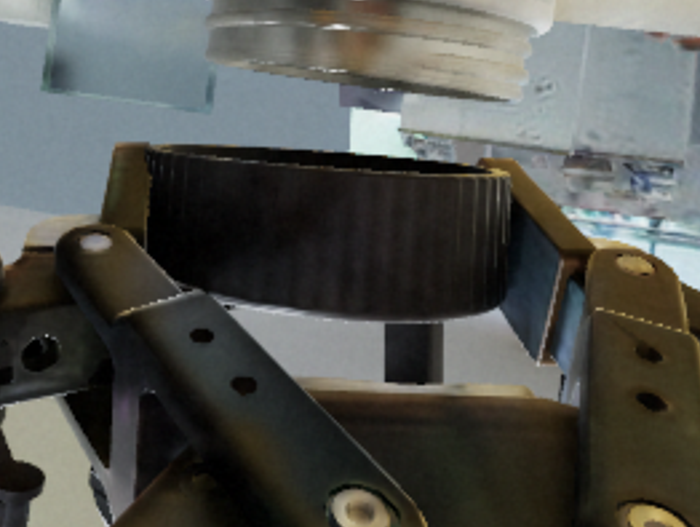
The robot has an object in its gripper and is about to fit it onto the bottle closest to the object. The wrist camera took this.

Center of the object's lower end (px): x=321, y=157
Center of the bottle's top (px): x=356, y=81
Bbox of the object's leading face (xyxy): [145, 142, 511, 176]
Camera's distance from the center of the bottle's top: 15.6 cm
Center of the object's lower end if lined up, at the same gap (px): x=345, y=161
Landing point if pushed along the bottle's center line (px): x=332, y=79
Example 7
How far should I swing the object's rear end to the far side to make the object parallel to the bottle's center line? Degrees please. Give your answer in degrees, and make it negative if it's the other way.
1
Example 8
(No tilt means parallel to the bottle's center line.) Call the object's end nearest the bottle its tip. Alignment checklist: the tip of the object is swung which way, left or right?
left
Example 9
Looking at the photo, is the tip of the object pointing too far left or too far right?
It's pointing too far left.
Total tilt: 5 deg
